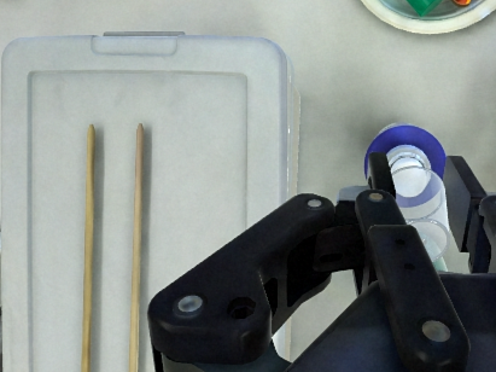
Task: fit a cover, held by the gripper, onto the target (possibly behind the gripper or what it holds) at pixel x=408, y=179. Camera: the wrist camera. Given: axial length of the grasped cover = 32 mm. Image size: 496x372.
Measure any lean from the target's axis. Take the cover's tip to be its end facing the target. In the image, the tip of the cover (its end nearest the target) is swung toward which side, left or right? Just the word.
left

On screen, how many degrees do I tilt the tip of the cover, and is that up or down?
20.5°, down

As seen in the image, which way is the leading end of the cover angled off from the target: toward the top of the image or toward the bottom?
top
